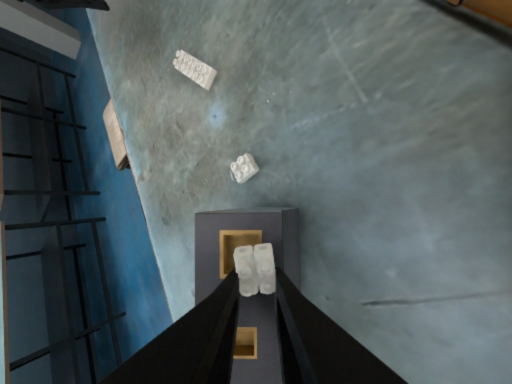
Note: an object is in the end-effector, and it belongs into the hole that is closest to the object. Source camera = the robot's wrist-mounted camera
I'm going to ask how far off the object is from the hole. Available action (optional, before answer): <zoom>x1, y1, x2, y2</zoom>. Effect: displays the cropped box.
<zoom>190, 210, 310, 330</zoom>
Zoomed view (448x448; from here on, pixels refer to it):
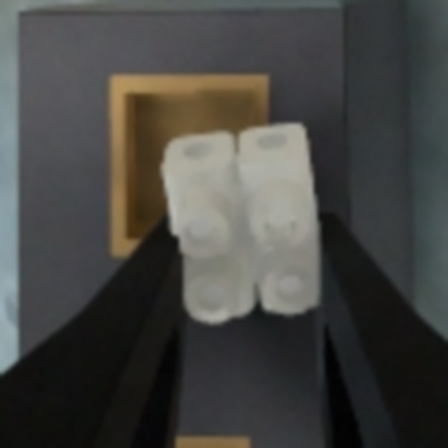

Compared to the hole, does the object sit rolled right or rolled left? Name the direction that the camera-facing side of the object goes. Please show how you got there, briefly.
Across its leading end, its midline runs from [182, 206] to [312, 191]
Matched to the hole, that would run from [181, 199] to [313, 198]
So it's rolled about 7° left
Answer: Left

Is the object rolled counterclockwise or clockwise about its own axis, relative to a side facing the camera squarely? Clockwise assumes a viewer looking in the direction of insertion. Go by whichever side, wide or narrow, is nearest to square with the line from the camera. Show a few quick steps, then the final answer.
Across its leading end, its midline runs from [182, 206] to [312, 191]
Square to the camera, that would run from [181, 196] to [313, 201]
So it's rolled about 10° counterclockwise
Answer: Counterclockwise

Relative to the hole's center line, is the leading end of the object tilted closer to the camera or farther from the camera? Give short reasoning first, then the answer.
If it were straight, the object would be seen about 18° from end-on
It's seen about 33° from end-on
Its tail end leans 33 - 18 = 15° farther from the camera, so its leading end points closer to the camera
Answer: Closer

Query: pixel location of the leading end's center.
[247, 198]

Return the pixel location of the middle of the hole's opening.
[189, 165]

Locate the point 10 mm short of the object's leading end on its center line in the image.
[246, 240]

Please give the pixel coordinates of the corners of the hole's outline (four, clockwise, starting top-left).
[124, 92], [253, 91], [255, 239], [125, 239]

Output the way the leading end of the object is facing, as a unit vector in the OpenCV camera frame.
[0.02, -0.22, 0.98]

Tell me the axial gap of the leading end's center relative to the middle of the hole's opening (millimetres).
9.5

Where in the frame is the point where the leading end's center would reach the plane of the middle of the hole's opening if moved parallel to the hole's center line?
[249, 180]
